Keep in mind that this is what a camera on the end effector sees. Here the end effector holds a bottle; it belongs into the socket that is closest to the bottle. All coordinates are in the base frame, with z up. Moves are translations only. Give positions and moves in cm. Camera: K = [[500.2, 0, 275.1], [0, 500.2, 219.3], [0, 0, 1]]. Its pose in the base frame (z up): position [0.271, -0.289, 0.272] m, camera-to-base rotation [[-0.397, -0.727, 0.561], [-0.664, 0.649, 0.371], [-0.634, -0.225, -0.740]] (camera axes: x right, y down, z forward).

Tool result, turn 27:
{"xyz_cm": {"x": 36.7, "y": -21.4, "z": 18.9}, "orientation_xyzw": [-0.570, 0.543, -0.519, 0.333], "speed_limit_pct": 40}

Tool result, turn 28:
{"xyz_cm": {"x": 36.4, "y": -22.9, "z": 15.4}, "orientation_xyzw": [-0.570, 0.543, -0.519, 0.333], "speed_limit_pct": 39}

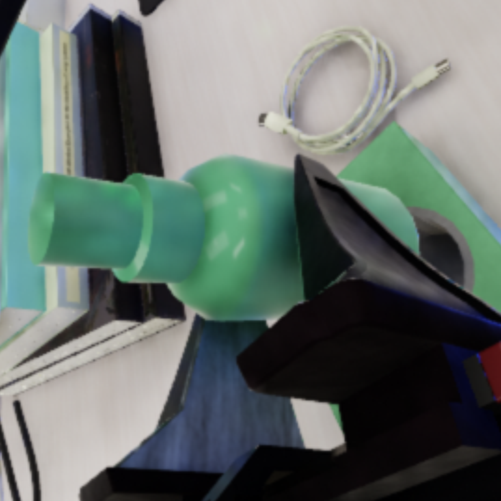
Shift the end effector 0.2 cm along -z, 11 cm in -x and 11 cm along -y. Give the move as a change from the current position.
{"x": -11.0, "y": -11.0, "z": -0.2}
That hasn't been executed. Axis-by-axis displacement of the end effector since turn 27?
{"x": -0.3, "y": -1.5, "z": -3.5}
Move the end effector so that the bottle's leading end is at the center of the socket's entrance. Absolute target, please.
{"x": 35.9, "y": -22.8, "z": 12.9}
